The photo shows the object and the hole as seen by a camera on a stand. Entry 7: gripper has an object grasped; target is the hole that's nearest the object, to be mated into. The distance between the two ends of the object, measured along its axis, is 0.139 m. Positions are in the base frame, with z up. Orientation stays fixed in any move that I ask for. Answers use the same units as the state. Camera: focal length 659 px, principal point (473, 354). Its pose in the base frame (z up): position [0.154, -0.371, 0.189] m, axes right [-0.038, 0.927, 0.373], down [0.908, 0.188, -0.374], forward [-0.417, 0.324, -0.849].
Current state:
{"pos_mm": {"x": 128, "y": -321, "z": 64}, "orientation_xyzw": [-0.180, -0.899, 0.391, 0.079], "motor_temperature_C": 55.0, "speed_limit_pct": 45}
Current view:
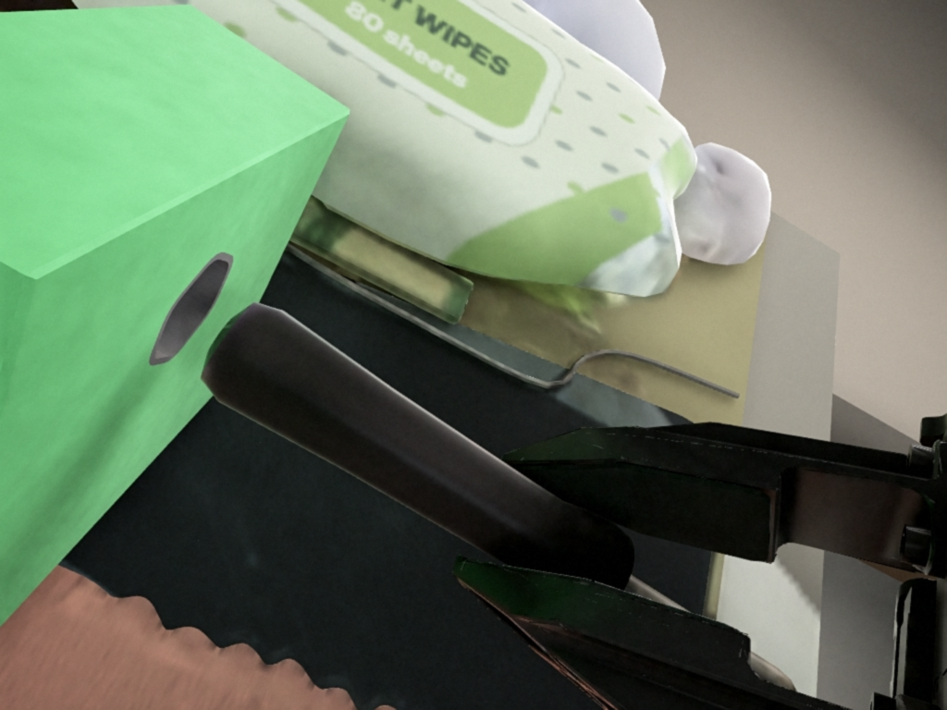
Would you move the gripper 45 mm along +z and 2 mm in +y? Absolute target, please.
{"x": 128, "y": -319, "z": 109}

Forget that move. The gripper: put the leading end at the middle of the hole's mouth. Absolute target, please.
{"x": 124, "y": -326, "z": 63}
